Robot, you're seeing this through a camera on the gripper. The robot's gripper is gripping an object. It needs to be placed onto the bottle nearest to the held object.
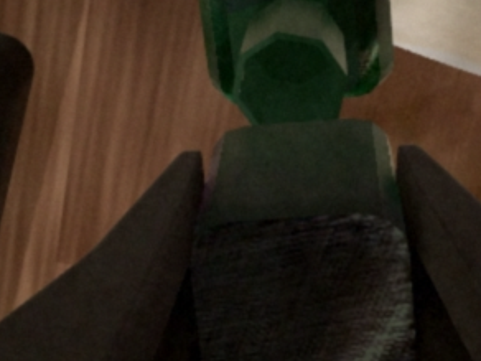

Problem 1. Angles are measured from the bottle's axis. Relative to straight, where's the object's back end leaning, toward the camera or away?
It's leaning toward the camera.
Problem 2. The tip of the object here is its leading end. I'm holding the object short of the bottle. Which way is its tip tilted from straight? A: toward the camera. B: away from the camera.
B
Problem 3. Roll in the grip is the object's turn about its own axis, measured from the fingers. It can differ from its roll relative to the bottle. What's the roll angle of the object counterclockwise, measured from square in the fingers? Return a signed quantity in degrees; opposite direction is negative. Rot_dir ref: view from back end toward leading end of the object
3
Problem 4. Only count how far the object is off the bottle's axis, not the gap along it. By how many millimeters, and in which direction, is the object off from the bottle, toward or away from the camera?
9.7 mm away from the camera
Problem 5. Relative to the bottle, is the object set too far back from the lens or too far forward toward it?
Too far back from the lens, 9.7 mm.
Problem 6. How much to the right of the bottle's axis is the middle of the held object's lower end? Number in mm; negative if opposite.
4.3
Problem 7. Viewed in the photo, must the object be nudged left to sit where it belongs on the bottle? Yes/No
Yes
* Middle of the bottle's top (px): [289, 87]
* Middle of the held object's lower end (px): [305, 202]
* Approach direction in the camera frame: [0.07, -0.27, 0.96]
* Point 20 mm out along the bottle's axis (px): [285, 127]
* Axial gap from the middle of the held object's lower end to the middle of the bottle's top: 28.7 mm
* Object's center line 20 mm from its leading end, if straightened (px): [303, 271]
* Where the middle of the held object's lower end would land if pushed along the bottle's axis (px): [307, 133]
